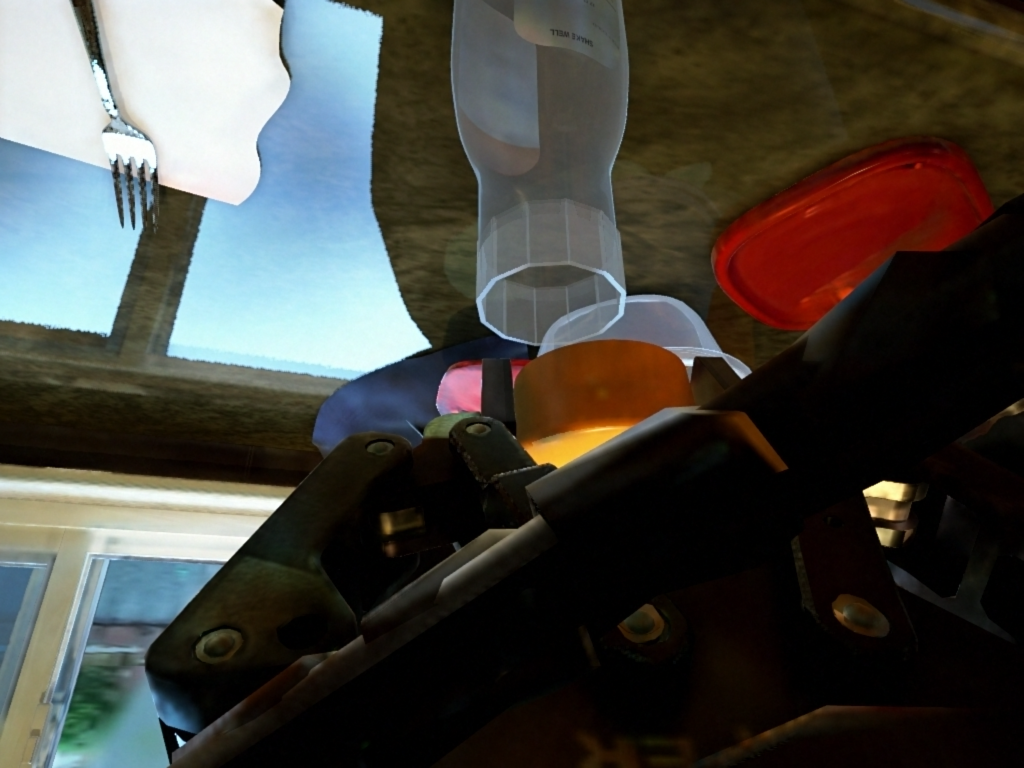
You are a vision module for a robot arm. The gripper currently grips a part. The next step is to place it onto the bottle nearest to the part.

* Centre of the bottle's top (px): [551, 307]
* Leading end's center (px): [599, 382]
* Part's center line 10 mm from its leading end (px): [602, 417]
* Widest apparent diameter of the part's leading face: 173 px
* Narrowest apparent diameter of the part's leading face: 78 px
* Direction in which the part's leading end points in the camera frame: [-0.03, -0.89, 0.45]
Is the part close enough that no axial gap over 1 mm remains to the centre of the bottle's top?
No
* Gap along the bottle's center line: 21.1 mm
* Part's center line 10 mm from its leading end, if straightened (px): [601, 417]
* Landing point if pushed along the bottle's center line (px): [594, 315]
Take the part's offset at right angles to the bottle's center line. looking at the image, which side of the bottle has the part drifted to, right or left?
right
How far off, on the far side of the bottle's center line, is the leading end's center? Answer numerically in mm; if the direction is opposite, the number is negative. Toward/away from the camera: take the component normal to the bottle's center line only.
+5.8
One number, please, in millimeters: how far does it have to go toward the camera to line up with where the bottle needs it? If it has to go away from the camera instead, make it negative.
+5.8 mm
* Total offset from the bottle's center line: 12.9 mm
